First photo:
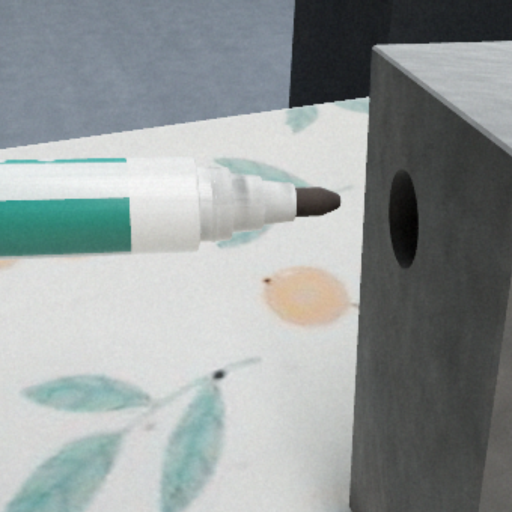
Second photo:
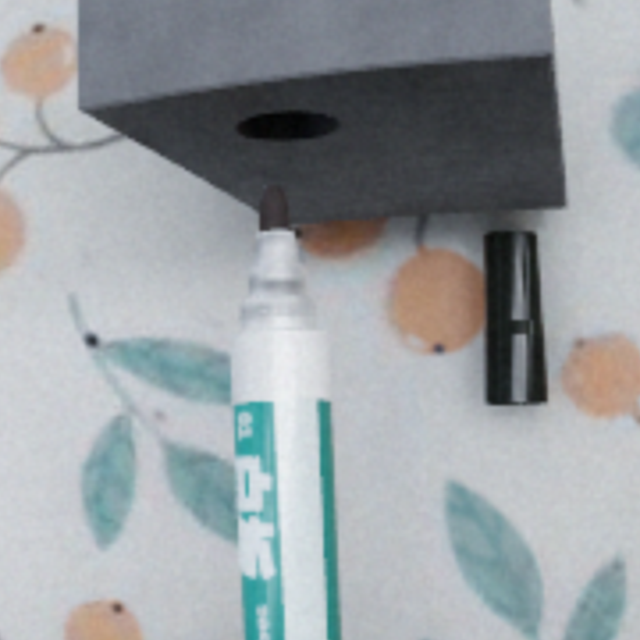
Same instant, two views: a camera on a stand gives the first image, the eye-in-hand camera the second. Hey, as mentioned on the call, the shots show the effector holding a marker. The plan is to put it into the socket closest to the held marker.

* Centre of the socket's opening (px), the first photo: [402, 219]
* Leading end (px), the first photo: [340, 200]
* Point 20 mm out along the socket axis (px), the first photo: [293, 226]
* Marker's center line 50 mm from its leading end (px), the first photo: [49, 209]
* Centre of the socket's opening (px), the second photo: [287, 126]
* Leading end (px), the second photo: [273, 185]
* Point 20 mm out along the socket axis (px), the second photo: [292, 238]
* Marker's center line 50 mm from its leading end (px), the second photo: [285, 482]
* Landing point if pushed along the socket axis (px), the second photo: [270, 122]
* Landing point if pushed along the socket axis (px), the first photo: [401, 197]
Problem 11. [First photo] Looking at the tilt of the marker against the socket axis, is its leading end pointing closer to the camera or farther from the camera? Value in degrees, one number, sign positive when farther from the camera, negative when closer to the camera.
1
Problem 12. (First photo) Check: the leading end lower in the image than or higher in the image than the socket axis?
Higher
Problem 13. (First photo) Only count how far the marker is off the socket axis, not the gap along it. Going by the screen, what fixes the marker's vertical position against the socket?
Bring it lower
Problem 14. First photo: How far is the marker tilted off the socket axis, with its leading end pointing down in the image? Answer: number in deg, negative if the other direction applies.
2
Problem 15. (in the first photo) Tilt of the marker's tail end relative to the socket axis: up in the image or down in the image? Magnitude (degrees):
Up, 2 degrees
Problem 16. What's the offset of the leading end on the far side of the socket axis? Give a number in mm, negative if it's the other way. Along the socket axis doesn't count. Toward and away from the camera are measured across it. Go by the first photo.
0.6
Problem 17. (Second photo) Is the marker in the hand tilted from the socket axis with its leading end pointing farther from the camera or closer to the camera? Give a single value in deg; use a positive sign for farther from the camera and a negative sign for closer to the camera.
2
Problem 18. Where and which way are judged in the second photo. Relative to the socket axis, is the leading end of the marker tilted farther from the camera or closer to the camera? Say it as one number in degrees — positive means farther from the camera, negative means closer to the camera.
2
